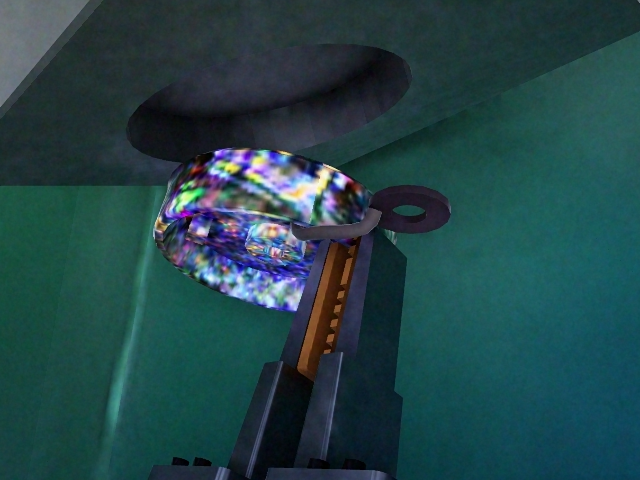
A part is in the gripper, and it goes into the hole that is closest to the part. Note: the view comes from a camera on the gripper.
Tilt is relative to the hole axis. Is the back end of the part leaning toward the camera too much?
Yes
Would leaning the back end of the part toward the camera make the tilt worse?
Yes
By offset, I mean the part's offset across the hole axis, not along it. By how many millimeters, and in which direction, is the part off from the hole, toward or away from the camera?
33.3 mm away from the camera
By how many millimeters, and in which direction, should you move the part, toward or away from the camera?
33.3 mm toward the camera
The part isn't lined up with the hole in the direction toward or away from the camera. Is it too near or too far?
Too far
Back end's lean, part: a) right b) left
b
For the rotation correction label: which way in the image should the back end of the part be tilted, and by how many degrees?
Right, 24°
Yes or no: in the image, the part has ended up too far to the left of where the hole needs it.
Yes
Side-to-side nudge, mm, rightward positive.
3.6 mm
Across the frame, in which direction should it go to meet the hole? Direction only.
right
